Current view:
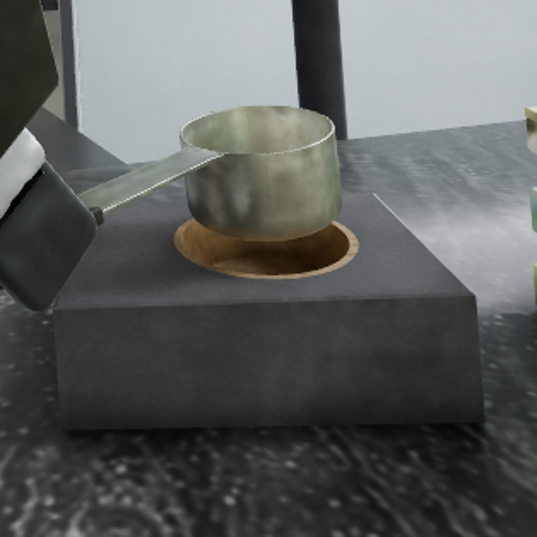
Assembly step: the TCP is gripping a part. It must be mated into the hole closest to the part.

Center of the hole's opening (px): (263, 238)
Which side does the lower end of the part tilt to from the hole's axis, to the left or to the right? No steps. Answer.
Right
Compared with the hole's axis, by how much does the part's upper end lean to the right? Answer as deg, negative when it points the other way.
-2
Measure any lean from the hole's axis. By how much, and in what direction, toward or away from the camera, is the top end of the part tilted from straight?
4° toward the camera
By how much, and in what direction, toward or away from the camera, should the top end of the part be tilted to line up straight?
4° away from the camera
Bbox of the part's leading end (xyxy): [192, 182, 340, 245]
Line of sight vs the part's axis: 66°
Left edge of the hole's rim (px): (181, 236)
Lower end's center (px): (264, 210)
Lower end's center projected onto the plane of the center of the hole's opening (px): (266, 237)
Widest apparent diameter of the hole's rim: 167 px
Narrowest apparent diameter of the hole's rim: 66 px
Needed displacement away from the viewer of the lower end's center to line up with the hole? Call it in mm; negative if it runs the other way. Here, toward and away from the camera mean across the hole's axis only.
-0.5
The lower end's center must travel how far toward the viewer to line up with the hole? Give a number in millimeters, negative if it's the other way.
0.5
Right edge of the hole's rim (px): (349, 240)
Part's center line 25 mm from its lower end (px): (254, 123)
